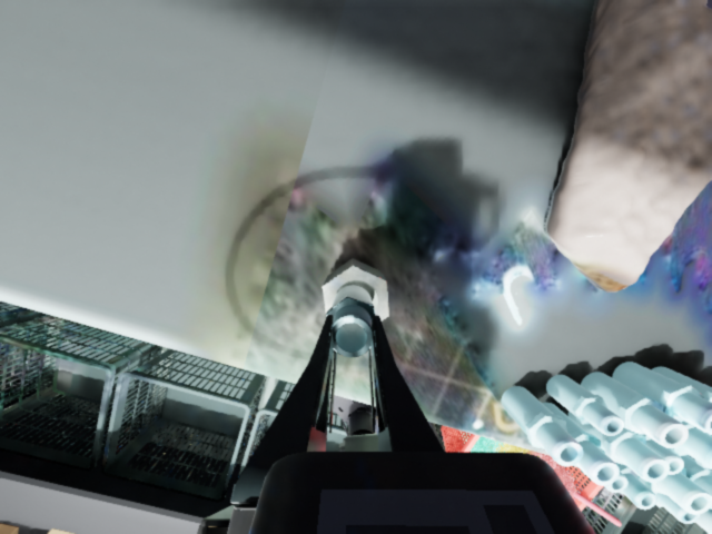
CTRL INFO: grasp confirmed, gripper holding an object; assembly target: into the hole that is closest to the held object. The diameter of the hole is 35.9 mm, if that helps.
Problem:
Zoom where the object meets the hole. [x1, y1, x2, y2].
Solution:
[300, 240, 420, 360]
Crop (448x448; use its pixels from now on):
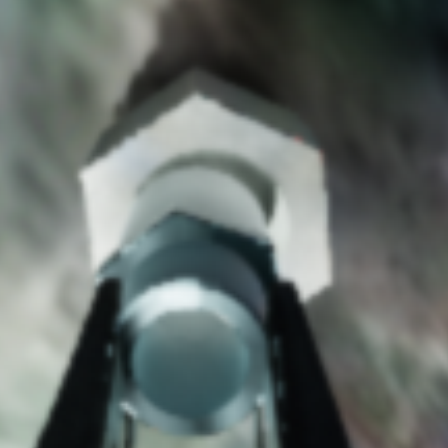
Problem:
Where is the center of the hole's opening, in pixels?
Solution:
(208, 228)
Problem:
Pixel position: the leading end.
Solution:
(195, 235)
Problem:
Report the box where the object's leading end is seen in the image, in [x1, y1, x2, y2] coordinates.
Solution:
[125, 166, 266, 302]
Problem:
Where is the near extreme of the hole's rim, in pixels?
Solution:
(204, 149)
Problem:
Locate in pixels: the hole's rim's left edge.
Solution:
(127, 232)
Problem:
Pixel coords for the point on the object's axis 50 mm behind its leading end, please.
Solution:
(191, 331)
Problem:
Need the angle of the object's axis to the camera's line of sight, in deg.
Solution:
17.9°
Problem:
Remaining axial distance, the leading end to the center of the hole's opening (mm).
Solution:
Hard to tell at this size: about 0 to 7 mm. A closer look would settle it.
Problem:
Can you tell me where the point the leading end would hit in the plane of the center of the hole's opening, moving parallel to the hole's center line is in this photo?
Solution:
(195, 234)
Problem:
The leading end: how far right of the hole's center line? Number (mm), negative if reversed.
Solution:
-2.8
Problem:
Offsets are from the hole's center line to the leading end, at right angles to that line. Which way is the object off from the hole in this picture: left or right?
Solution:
left
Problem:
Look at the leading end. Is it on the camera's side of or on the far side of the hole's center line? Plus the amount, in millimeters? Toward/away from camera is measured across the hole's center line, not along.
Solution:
Far side, 1.3 mm
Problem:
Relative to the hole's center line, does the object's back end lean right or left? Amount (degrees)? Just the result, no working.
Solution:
Left, 1.1°
